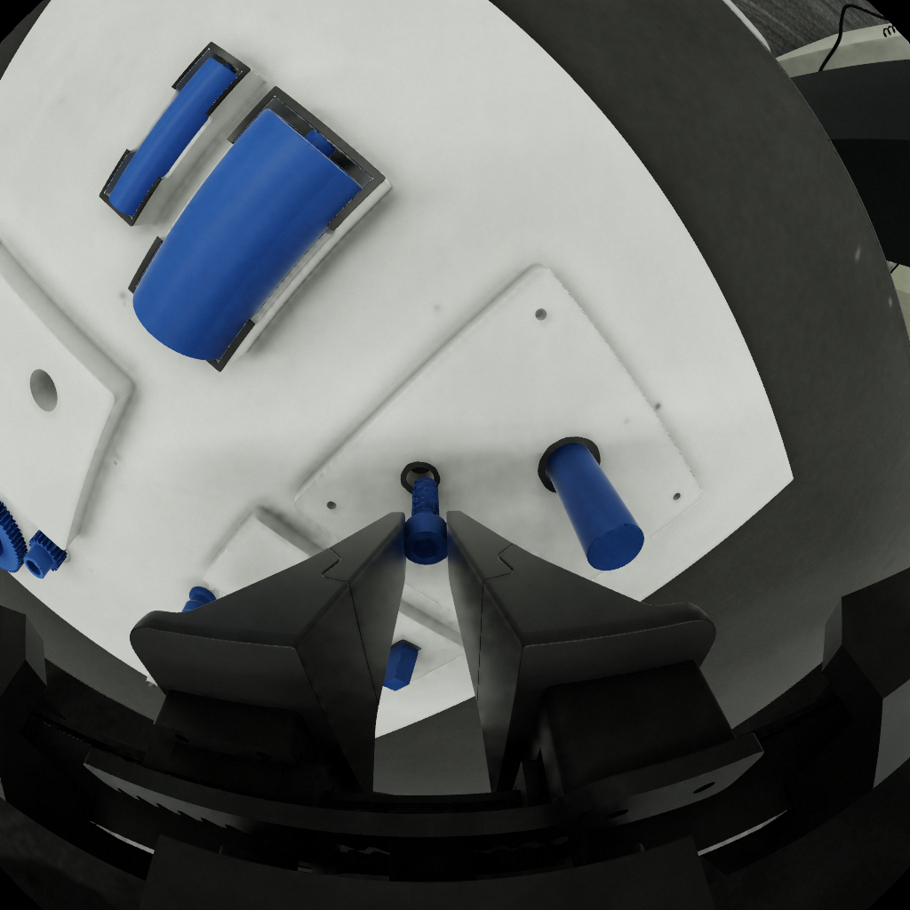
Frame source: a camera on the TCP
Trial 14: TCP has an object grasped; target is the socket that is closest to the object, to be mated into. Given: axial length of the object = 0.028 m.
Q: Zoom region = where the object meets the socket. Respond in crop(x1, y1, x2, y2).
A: crop(370, 460, 480, 570)
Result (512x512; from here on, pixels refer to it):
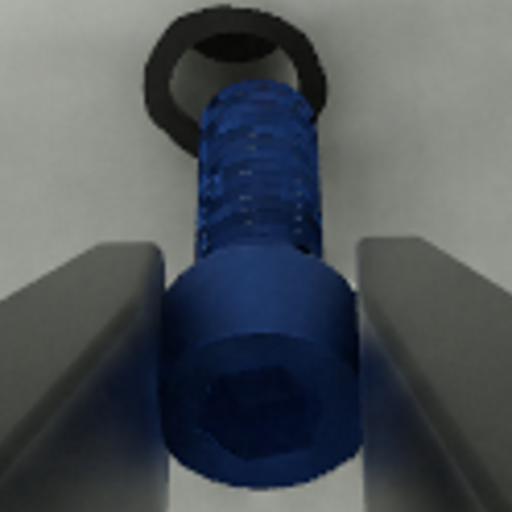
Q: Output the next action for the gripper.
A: Move the object 1.6 mm to the left and 2.0 mm toward the viewer. Then guide it straight in.
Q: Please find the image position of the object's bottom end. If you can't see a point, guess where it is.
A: (258, 127)
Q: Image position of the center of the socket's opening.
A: (234, 87)
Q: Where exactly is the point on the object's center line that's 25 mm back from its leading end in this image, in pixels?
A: (260, 378)
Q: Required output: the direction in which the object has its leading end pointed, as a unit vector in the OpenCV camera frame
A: [-0.06, -0.52, 0.85]
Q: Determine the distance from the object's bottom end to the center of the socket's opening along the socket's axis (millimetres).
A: 2.0 mm
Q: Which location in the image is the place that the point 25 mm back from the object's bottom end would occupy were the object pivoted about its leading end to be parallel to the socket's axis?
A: (262, 370)
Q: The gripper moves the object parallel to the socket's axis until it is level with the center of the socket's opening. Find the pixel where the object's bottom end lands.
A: (258, 111)
